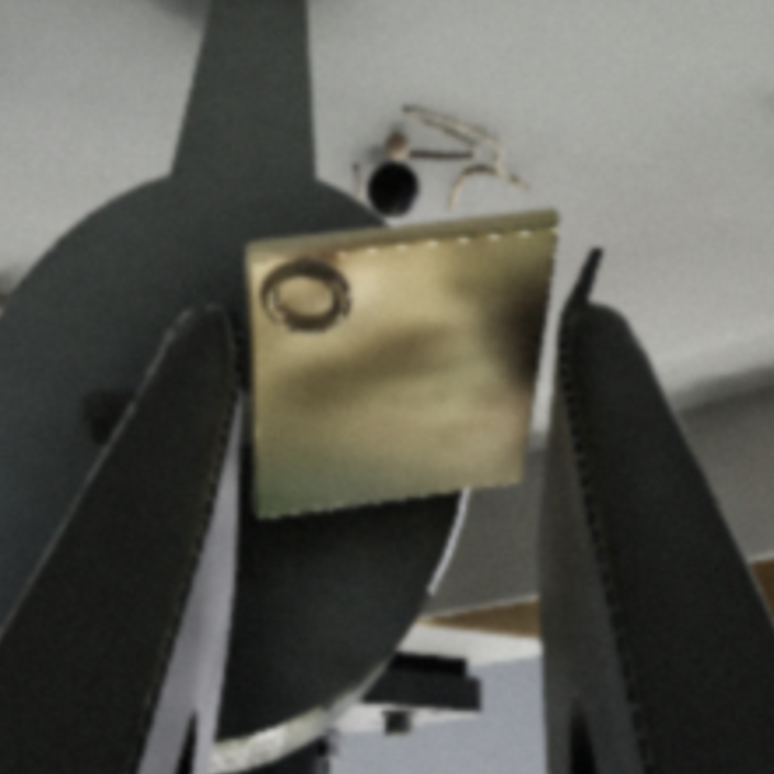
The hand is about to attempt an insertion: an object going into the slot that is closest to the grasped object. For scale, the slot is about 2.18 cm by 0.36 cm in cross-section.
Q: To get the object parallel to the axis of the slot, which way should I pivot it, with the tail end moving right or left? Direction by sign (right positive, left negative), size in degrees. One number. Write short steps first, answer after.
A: Leading end at (390,494)
20 mm back along its center line: (386,329)
If it were straight, that would be at (419,421)
The difference has a component of 34.3 px left
At about 16.19 px/mm, that's 34.3 / 16.19 = 2.1 mm
Its tail end leans asin(2.1 / 20) = 6° that way, so its leading end points right
Answer: 6
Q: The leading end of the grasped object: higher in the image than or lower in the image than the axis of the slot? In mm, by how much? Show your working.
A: Leading end at (390,494), slot at (221,418)
Gap along the axis ≈ 7.3 mm
Pushed straight in, it lands at (382,515)
Its miss has a component of 92.6 px toward the bottom of the picture
Scale that way ≈ 15.44 px/mm
Offset = 92.6 / 15.44 = 6.0 mm
Answer: 6.0 mm lower
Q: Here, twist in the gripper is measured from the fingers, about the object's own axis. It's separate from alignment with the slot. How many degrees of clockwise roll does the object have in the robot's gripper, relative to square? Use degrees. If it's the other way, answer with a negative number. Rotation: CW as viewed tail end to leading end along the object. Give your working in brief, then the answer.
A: Across its leading end, its midline runs from (258,515) to (520,473)
Square in the fingers, that would run from (259,490) to (522,497)
So it's rolled about 10° counterclockwise
Answer: -10
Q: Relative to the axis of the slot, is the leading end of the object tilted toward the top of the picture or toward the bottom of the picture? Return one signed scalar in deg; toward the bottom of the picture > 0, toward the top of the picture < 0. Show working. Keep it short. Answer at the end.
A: Leading end at (390,494)
20 mm back along its center line: (386,329)
If it were straight, that would be at (419,421)
The difference has a component of 94.4 px toward the top of the picture
At about 18.12 px/mm, that's 94.4 / 18.12 = 5.2 mm
Its tail end leans asin(5.2 / 20) = 15° that way, so its leading end points toward the bottom of the picture
Answer: 15
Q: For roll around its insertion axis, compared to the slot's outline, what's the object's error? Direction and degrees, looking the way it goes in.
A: Counterclockwise 7°
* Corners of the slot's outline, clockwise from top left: (80,389), (364,394), (363,447), (71,443)
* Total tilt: 16 degrees
